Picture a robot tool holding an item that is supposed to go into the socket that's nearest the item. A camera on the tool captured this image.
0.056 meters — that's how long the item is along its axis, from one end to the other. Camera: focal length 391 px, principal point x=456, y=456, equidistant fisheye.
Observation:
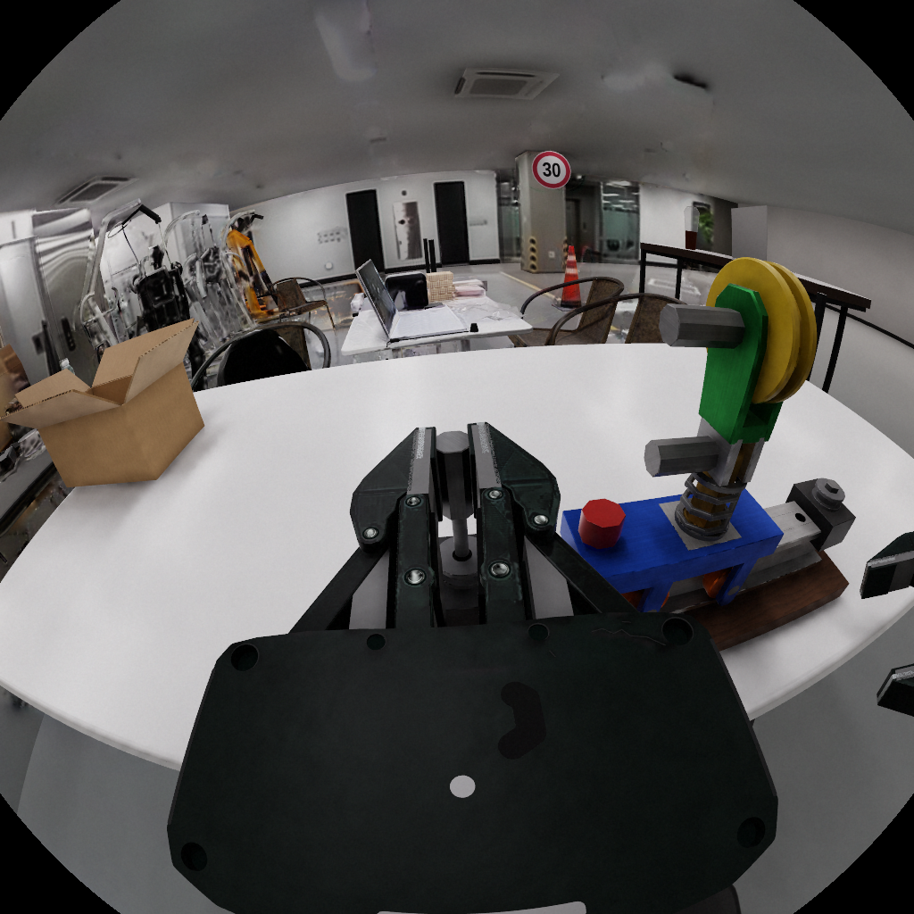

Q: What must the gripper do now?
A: It's lined up and straight, so guide it straight in.
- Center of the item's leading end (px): x=462, y=553
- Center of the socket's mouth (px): x=462, y=554
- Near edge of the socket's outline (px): x=462, y=560
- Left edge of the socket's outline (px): x=453, y=555
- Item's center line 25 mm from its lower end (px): x=458, y=509
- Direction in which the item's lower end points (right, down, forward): [0.07, 0.83, 0.55]
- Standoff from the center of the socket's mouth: 1.0 mm
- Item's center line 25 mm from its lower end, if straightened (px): x=458, y=509
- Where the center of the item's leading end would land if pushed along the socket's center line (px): x=462, y=555
